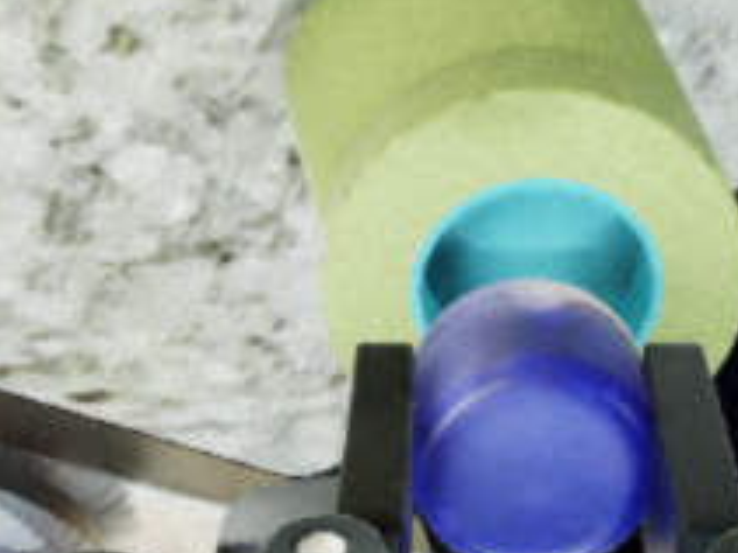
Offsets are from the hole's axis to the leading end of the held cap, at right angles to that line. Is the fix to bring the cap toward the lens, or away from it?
Away from the lens, 3.4 mm.
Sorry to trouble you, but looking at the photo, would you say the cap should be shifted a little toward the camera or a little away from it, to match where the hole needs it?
away
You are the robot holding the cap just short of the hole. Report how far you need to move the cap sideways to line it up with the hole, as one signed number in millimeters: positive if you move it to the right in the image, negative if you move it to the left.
+3.1 mm
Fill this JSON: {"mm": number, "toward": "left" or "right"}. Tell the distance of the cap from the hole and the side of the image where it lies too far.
{"mm": 3.1, "toward": "left"}
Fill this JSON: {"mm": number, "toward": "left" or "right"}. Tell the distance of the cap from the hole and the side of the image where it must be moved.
{"mm": 3.1, "toward": "right"}
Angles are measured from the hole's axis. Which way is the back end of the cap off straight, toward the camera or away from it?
Toward the camera, by 6°.
